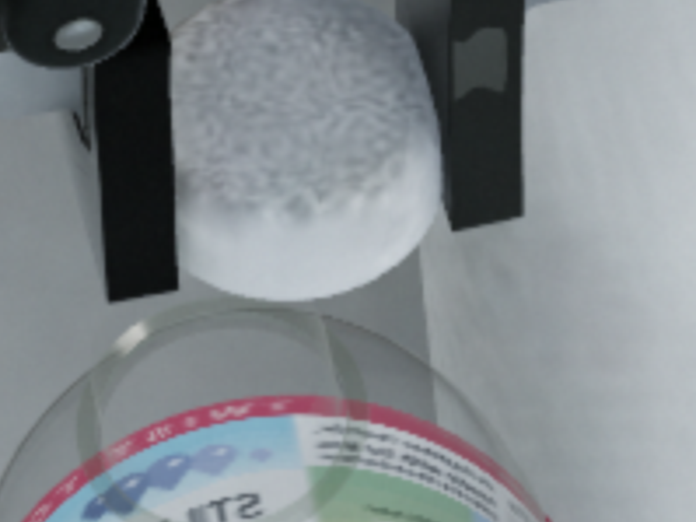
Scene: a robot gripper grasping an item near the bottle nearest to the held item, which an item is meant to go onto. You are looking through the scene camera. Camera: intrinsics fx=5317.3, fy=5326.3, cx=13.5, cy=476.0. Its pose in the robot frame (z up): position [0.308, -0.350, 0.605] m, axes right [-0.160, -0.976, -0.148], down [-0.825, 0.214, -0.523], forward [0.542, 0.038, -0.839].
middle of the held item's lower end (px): (288, 176)
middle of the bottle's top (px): (208, 358)
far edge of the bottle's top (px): (189, 260)
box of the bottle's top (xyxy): [90, 258, 328, 460]
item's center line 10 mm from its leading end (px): (286, 110)
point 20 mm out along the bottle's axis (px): (182, 237)
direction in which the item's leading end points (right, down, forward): [0.06, 0.55, 0.84]
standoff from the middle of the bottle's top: 15 mm
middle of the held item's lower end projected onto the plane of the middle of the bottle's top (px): (304, 265)
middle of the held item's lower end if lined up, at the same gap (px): (189, 271)
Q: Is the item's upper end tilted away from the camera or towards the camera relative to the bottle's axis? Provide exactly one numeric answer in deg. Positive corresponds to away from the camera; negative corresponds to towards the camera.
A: 0
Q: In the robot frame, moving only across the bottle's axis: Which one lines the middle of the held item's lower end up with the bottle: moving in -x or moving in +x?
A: -x
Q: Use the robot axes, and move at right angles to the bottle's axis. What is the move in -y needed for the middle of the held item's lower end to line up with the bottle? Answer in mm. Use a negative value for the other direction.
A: -11
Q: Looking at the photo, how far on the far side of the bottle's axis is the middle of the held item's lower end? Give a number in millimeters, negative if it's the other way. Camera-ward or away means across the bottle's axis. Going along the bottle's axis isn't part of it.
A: +8
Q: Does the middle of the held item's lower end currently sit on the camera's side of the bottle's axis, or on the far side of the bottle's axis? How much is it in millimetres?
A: 8 mm to the far side
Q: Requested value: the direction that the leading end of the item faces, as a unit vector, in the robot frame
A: [-0.01, 0.09, -1.00]
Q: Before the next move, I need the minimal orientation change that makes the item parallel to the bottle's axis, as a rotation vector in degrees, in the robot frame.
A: [-5, 0, 0]
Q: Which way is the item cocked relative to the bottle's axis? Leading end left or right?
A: left
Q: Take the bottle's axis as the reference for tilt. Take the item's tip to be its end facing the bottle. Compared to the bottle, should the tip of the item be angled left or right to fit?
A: Right.
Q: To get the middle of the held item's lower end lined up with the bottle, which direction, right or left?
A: left
